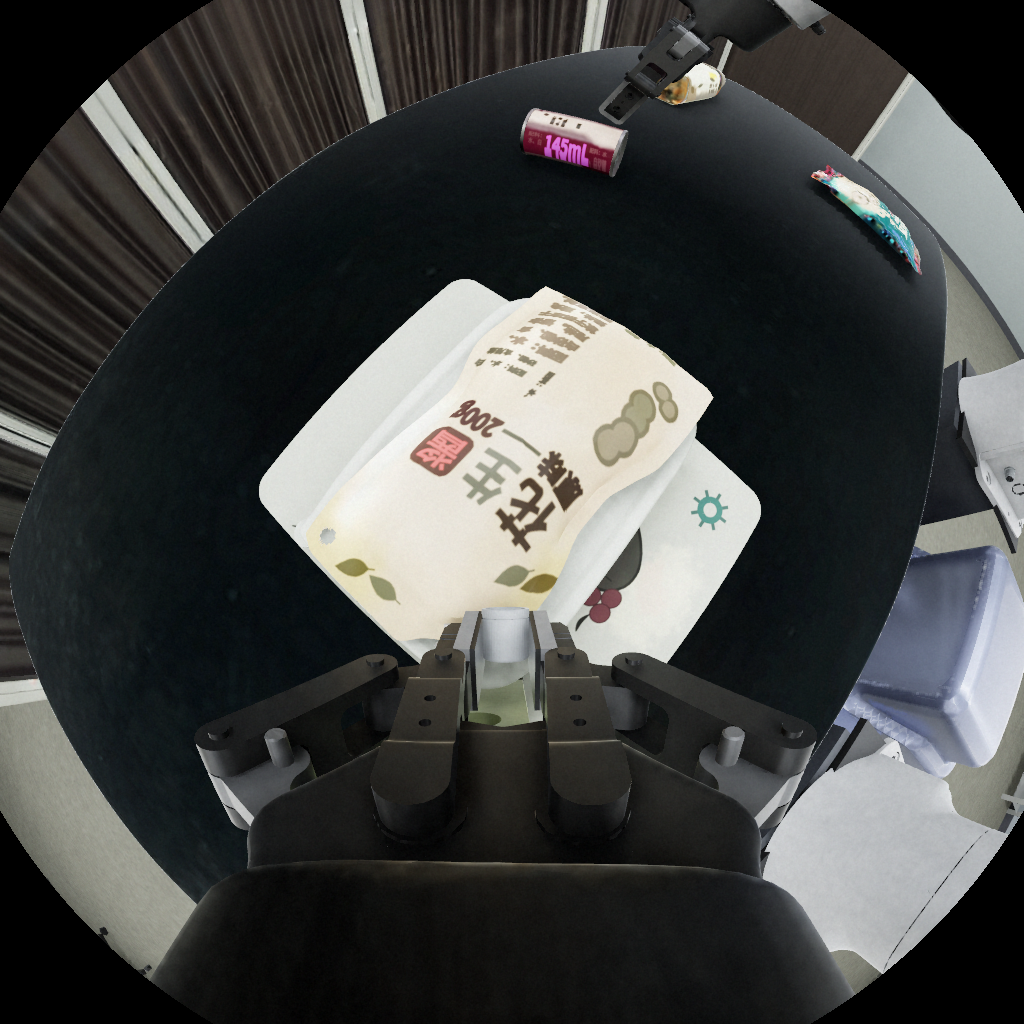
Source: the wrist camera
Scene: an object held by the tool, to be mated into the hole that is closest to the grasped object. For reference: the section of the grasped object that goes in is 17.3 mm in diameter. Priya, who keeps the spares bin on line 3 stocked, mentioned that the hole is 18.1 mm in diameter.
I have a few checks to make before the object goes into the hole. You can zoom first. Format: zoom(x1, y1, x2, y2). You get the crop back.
zoom(410, 560, 600, 750)
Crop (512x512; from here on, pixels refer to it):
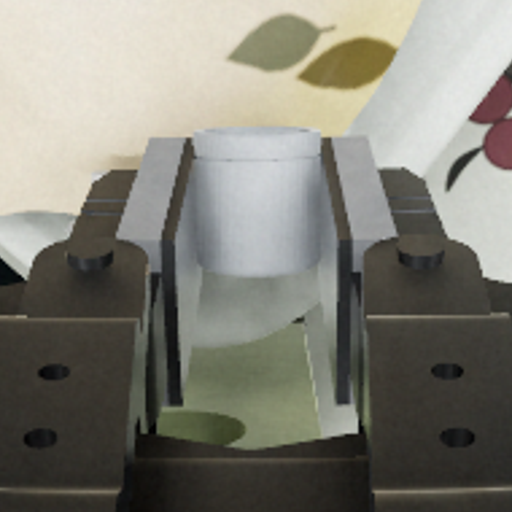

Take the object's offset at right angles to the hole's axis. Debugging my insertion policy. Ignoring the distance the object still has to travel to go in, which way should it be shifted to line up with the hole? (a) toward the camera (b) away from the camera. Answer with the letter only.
b

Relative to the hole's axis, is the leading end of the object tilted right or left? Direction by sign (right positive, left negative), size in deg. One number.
0
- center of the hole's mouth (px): (182, 429)
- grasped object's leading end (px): (258, 266)
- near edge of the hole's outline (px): (181, 450)
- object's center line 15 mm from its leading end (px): (257, 159)
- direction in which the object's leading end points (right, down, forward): [0.01, 0.99, -0.16]
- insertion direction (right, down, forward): [0.01, 0.98, -0.18]

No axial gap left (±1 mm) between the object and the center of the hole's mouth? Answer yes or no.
no
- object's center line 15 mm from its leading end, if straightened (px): (257, 158)
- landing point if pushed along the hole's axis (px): (261, 437)
